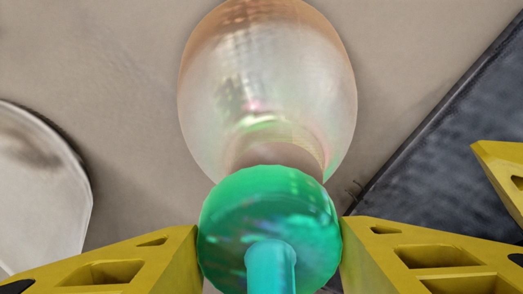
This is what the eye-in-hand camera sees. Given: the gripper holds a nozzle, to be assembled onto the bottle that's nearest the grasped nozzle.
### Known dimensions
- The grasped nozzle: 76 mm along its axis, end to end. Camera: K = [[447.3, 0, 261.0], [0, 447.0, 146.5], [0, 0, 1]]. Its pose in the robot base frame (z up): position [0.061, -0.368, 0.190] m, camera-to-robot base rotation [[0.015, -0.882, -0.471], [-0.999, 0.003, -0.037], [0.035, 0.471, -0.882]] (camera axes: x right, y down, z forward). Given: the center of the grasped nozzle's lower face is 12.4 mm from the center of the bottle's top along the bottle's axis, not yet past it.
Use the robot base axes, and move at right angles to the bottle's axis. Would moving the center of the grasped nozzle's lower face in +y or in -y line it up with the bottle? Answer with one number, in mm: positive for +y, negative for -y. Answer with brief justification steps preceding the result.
Move right ≈ 3.0 mm, along [0.10, -0.99, 0.00]
Move away from the camera ≈ -2.6 mm, along [-0.99, -0.10, 0.00]
y: 3.0 × -0.99 + -2.6 × -0.1 = -2.7 mm
Answer: -2.7

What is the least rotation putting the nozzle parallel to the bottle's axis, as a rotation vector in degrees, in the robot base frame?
[0, -1, 0]

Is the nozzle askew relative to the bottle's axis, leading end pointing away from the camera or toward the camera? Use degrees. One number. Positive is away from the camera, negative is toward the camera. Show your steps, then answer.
If it were straight, the nozzle would be seen about 38° from end-on
It's seen about 37° from end-on
Its rear end leans 38 - 37 = 1° toward the camera, so its leading end points away from the camera
Answer: +1

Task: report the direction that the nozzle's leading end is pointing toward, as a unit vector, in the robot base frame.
[-0.01, -0.01, -1.00]

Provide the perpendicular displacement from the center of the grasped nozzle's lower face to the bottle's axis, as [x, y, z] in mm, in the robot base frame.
[2.9, -2.8, 0.0]

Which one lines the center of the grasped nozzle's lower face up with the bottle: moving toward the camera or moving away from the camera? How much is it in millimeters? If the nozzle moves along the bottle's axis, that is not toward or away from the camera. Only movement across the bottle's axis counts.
Toward, 2.6 mm

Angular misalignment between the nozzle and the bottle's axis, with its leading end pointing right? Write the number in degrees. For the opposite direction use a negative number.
0
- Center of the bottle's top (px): (276, 182)
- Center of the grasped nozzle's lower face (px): (267, 221)
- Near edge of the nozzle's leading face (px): (261, 162)
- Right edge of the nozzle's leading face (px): (335, 215)
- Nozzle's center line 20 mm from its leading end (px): (271, 283)
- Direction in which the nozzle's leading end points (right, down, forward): [-0.03, -0.46, 0.89]
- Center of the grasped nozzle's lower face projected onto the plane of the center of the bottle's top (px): (265, 192)
